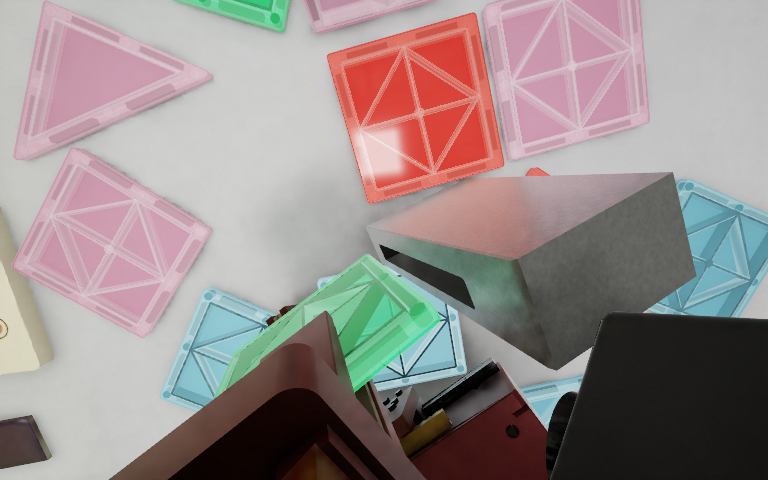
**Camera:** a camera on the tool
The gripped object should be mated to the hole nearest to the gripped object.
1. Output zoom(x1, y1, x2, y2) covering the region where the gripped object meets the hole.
zoom(290, 120, 580, 410)
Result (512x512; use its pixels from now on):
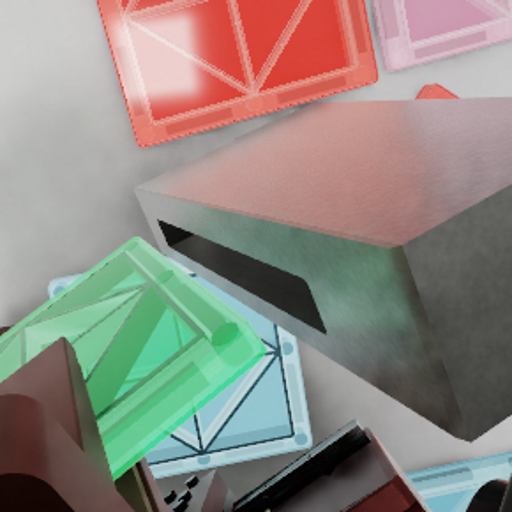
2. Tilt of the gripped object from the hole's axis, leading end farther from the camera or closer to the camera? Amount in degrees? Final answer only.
4 degrees closer
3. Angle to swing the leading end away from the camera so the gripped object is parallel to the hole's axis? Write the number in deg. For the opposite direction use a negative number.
4
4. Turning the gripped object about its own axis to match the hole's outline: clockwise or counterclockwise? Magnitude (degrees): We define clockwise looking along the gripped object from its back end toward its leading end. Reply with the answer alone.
2 degrees counterclockwise
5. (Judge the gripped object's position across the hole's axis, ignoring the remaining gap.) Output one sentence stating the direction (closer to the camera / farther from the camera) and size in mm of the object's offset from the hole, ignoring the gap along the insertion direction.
The object is 5.9 mm farther from the camera.
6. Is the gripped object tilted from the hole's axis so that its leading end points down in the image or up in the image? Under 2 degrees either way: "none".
Up
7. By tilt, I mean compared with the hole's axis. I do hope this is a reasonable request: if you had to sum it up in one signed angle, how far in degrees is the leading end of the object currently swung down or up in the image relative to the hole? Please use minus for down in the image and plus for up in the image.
+10°
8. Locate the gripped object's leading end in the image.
(183, 274)
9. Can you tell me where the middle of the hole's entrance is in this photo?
(212, 257)
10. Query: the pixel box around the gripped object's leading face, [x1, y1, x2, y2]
[137, 234, 271, 351]
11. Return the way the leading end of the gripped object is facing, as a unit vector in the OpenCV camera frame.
[0.79, -0.59, 0.14]
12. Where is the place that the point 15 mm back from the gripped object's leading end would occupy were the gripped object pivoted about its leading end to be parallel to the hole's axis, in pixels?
(117, 308)
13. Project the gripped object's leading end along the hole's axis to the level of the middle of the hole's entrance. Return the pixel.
(207, 262)
